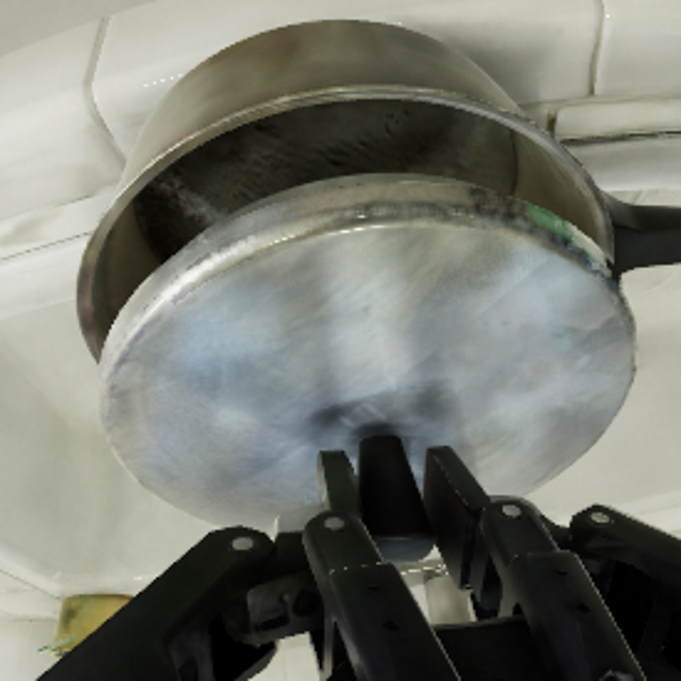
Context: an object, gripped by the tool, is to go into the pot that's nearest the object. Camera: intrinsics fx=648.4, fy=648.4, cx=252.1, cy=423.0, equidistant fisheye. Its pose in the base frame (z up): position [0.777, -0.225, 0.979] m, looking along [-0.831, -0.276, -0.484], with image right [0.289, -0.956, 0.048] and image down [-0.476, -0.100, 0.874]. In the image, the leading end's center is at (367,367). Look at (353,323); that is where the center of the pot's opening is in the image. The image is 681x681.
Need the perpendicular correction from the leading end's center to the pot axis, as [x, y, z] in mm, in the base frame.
[9.7, 7.7, 0.0]
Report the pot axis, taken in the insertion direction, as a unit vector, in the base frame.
[0.00, 0.00, -1.00]
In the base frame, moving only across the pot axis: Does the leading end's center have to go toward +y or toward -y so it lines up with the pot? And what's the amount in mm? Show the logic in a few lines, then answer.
Move to the right ≈ -1.7 mm, along [0.51, -0.86, 0.00]
Move away from the viewer ≈ -12.3 mm, along [-0.86, -0.51, 0.00]
y: -1.7 × -0.86 + -12.3 × -0.51 = 7.7 mm
So: 7.7 mm +y
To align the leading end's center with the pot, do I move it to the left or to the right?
Left
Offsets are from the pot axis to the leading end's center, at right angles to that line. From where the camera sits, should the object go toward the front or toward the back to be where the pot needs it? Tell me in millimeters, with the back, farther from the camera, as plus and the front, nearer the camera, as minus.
-12.3 mm
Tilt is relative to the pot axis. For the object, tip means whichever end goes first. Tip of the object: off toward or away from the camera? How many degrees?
Away, 5°
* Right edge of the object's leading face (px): (587,333)
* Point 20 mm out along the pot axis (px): (363,380)
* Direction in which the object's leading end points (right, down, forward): [-0.03, -0.83, 0.56]
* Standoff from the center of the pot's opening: 8.0 mm
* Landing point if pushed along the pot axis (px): (363,346)
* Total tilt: 5°
